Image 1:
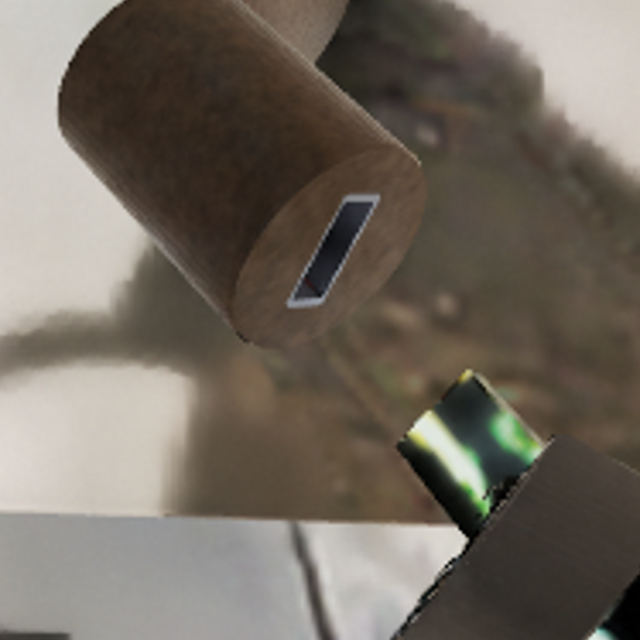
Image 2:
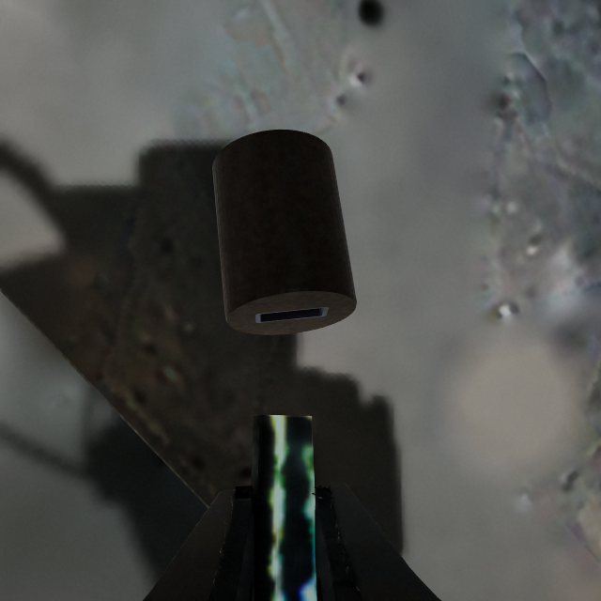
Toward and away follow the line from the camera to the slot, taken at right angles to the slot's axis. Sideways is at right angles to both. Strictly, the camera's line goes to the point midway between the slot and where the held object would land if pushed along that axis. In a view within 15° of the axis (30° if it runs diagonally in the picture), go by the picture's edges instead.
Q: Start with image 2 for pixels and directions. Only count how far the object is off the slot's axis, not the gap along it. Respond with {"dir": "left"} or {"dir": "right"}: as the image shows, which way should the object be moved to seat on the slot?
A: {"dir": "right"}
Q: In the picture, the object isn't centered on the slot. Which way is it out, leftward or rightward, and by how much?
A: Leftward, 3.7 mm
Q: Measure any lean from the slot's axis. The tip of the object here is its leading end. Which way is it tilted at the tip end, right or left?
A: right
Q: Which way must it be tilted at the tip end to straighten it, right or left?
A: left
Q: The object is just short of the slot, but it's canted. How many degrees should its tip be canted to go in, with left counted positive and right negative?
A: +6°
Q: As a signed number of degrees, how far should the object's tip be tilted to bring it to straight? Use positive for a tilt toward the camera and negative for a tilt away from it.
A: -3°
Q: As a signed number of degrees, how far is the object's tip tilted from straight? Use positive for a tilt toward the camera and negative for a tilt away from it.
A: +3°
